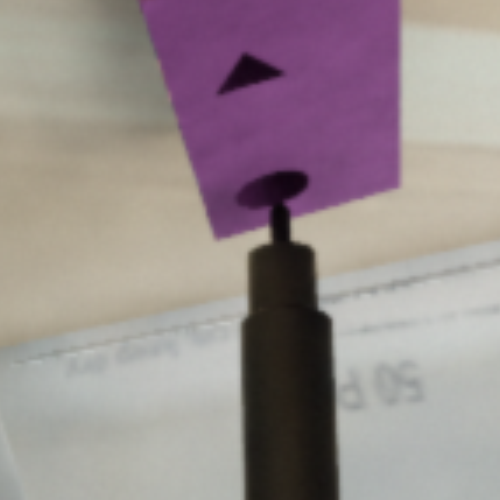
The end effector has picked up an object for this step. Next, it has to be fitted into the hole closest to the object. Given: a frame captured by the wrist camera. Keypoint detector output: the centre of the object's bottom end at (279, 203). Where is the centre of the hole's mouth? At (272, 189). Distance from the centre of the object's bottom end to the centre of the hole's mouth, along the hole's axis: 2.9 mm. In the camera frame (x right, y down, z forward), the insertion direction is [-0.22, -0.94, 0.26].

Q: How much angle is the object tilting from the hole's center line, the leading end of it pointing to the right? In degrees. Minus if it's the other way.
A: 12

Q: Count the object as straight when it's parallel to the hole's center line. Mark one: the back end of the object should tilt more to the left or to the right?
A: right

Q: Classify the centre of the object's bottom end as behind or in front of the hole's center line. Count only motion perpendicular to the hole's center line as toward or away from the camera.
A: In front
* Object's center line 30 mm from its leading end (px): (287, 436)
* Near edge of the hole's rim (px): (268, 174)
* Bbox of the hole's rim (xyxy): [235, 170, 309, 208]
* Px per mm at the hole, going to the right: 8.1
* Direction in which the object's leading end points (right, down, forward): [0.00, -0.97, 0.25]
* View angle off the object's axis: 64°
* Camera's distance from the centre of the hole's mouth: 19.0 cm
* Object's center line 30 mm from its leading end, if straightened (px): (342, 429)
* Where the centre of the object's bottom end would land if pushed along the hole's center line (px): (273, 182)
